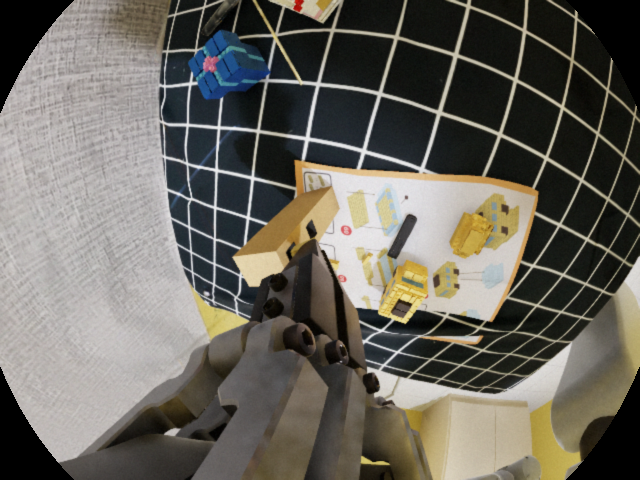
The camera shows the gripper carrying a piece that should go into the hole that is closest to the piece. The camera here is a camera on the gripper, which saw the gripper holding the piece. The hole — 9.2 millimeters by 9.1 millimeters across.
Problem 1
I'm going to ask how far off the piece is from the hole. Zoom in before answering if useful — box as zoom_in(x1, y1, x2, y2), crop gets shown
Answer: zoom_in(230, 220, 330, 320)
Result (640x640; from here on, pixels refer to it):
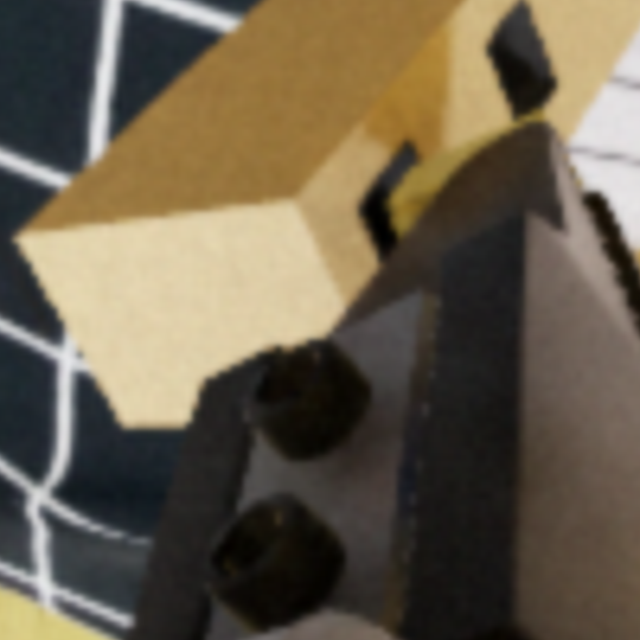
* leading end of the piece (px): (422, 232)
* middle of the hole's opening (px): (407, 223)
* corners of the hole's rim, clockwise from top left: (409, 142), (451, 238), (404, 306), (358, 207)
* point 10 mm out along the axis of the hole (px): (520, 210)
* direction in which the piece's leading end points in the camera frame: [-0.85, 0.36, 0.37]
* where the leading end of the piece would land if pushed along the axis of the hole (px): (386, 236)

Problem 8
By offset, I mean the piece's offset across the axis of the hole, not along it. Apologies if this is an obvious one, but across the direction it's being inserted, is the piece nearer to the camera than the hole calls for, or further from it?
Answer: nearer

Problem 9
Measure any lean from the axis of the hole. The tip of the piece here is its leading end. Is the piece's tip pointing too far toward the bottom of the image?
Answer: Yes

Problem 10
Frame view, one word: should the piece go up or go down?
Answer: up

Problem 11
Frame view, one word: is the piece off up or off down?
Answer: down

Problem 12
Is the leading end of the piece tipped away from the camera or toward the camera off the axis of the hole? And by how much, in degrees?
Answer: toward, 3 deg

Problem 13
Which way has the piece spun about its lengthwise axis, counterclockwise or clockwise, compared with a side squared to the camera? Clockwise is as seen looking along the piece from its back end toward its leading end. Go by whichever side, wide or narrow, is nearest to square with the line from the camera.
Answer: counterclockwise
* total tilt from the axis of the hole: 14 deg
